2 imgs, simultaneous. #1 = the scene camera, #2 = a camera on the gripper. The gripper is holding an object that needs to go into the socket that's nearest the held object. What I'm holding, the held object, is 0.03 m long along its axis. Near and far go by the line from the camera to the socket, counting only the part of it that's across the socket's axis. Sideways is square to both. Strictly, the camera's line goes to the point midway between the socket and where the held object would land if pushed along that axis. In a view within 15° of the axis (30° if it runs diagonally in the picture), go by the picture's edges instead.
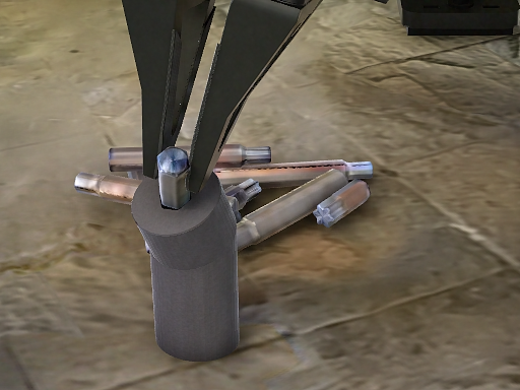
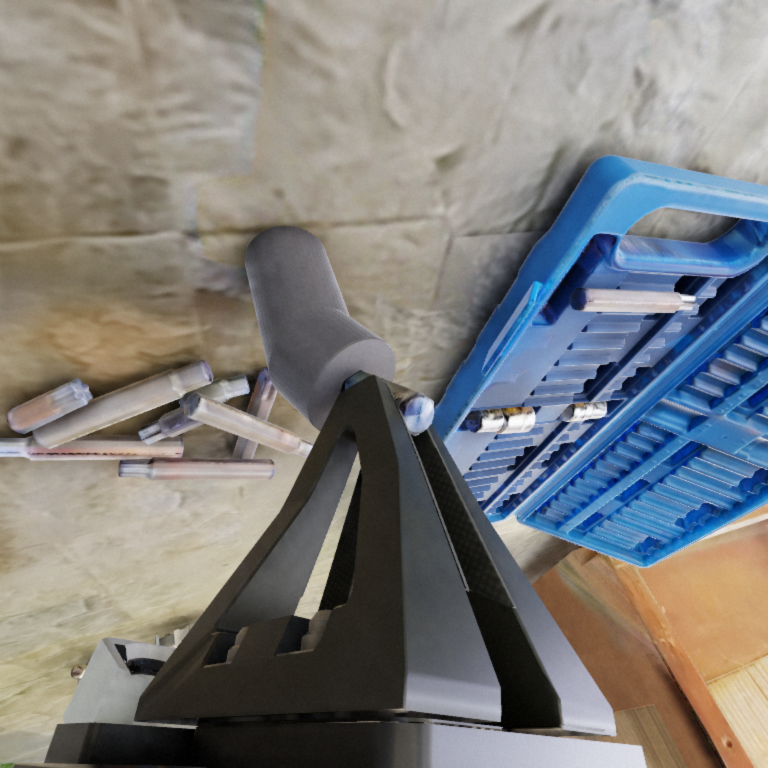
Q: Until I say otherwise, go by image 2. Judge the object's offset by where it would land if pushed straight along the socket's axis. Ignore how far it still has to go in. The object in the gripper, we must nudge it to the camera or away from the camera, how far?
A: Away from the camera, 0.7 mm.
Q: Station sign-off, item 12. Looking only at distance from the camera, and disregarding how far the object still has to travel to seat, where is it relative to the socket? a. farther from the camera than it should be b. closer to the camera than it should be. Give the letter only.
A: b
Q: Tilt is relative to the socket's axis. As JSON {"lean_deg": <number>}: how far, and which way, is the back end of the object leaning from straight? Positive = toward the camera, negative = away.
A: {"lean_deg": 22}
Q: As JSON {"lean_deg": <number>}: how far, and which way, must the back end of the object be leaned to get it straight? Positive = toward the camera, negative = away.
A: {"lean_deg": -22}
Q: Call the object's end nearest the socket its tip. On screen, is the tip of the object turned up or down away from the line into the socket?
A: down
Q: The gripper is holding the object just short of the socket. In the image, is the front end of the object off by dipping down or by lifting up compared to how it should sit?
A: down
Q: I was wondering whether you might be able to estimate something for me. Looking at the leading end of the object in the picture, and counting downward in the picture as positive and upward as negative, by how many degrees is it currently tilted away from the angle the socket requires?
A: +8°
